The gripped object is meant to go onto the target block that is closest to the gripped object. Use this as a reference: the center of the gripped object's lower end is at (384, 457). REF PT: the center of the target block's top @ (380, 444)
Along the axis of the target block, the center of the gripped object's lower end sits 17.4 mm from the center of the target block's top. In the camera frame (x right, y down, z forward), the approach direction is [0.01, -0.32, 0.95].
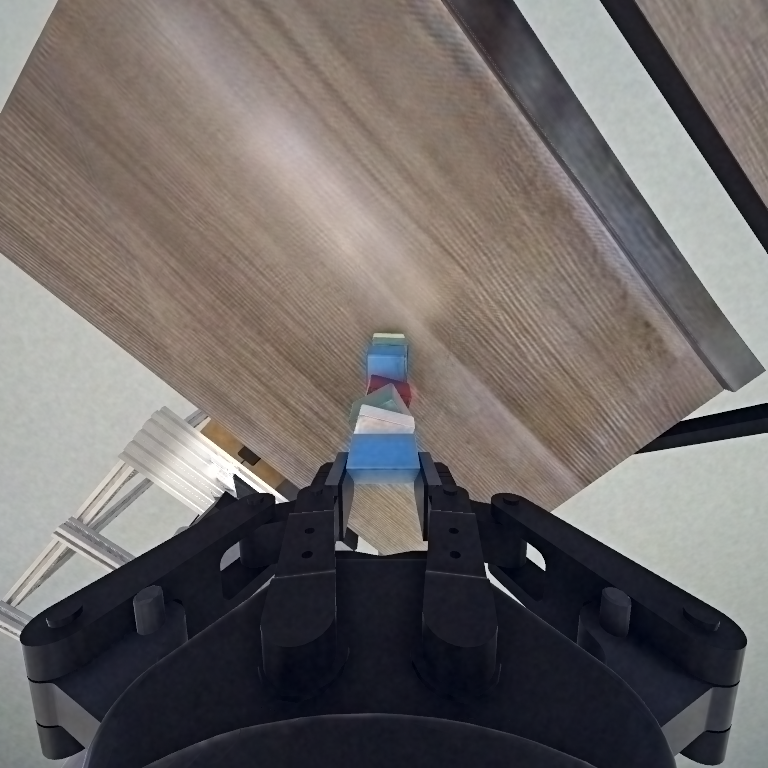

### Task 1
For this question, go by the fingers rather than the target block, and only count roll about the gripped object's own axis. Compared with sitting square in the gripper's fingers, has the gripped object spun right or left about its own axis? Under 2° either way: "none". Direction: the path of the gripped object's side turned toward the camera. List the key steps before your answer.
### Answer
Across its leading end, its midline runs from (353, 458) to (414, 457)
Square in the fingers, that would run from (353, 457) to (414, 457)
So it's rolled about 0°
=> none
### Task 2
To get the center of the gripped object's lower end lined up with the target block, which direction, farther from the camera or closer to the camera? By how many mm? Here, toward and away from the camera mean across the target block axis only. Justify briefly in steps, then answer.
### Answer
Leading end at (384, 457), target block at (380, 444)
Gap along the axis ≈ 17.4 mm
Pushed straight on, it lands at (384, 440)
Its miss has a component of 3.6 px closer to the camera
Scale that way ≈ 1.65 px/mm
Offset = 3.6 / 1.65 = 2.2 mm
=> 2.2 mm farther
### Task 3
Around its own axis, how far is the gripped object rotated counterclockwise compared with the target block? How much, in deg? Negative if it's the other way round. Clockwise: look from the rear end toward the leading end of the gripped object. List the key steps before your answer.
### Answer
Across its leading end, its midline runs from (353, 458) to (414, 457)
Matched to the target block, that would run from (354, 451) to (412, 464)
So it's rolled about 16° counterclockwise
=> 16
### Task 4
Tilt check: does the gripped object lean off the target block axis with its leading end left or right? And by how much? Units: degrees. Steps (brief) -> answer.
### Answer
Leading end at (384, 457)
20 mm back along its center line: (383, 483)
If it were straight, that would be at (383, 482)
The difference has a component of 0.1 px right
At about 2.31 px/mm, that's 0.1 / 2.31 = 0.0 mm
Its rear end leans asin(0.0 / 20) = 0° that way
=> 0°
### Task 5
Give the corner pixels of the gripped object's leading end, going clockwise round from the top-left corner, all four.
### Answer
(352, 432), (414, 431), (413, 482), (355, 482)
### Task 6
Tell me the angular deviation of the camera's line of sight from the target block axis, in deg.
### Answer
29
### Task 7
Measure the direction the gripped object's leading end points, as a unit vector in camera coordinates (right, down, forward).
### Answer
[0.01, -0.34, 0.94]
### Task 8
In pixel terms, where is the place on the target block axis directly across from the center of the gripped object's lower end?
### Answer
(379, 461)
